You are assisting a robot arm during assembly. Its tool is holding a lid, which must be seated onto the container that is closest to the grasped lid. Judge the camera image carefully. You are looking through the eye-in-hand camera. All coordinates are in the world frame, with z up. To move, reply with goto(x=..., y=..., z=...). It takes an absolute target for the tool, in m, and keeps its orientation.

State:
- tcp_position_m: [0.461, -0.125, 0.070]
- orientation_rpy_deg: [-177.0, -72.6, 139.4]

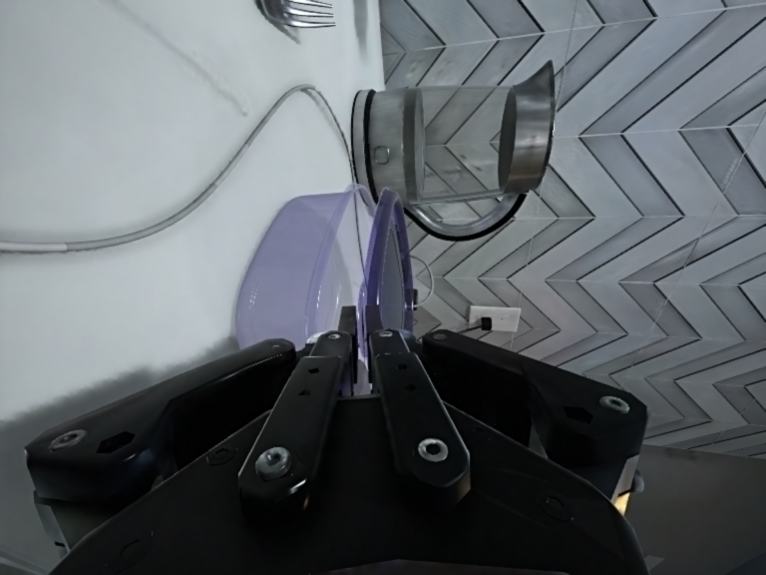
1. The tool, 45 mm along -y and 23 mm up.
goto(x=0.461, y=-0.170, z=0.093)
